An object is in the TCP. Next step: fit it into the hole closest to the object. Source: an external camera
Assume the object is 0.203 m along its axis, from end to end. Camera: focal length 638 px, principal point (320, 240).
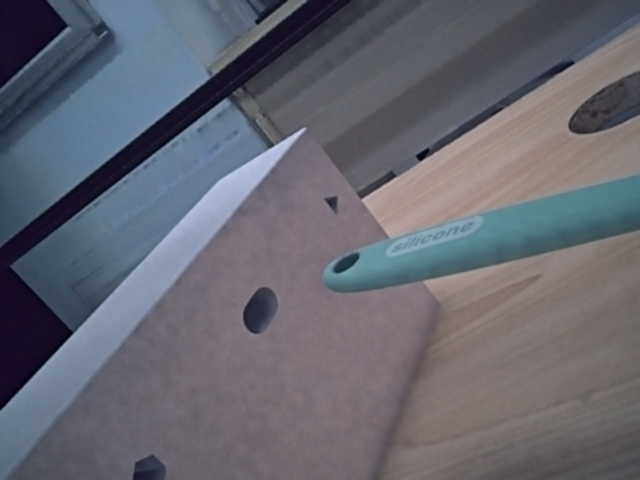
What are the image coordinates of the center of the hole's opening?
(260, 310)
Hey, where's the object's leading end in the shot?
(327, 277)
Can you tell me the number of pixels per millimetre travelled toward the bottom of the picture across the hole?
3.6
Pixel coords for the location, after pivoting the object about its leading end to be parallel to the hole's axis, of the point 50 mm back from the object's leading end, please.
(505, 208)
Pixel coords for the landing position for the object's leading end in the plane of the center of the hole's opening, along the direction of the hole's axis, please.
(253, 305)
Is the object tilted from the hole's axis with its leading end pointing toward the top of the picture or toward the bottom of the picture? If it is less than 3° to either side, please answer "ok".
up
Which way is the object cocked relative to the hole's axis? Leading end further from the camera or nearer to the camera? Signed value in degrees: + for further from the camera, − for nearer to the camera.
-2
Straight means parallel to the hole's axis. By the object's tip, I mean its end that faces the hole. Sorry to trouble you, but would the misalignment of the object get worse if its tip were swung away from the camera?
No
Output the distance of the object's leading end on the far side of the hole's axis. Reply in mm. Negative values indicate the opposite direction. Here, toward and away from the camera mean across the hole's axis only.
-1.9
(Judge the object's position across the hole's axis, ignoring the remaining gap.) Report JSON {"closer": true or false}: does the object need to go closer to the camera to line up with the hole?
{"closer": false}
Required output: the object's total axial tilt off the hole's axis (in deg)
6°
